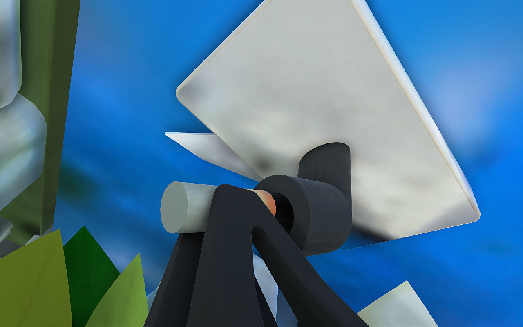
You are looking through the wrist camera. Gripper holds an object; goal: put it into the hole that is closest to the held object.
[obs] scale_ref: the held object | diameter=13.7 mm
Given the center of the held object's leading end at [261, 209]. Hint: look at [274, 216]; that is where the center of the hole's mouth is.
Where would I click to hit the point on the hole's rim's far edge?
[257, 215]

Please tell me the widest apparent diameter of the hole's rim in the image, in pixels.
48

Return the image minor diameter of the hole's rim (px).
36

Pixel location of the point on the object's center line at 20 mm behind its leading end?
[218, 208]

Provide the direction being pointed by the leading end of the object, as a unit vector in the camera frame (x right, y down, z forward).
[0.67, 0.14, 0.73]

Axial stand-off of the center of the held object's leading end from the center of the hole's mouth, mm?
12 mm

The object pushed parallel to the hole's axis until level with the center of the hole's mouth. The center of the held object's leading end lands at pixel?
[281, 210]

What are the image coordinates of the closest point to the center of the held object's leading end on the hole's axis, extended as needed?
[254, 216]

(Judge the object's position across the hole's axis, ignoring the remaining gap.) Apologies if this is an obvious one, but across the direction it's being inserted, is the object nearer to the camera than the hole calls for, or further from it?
nearer

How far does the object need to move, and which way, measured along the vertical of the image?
3 mm toward the bottom

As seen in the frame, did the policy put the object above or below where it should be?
Above
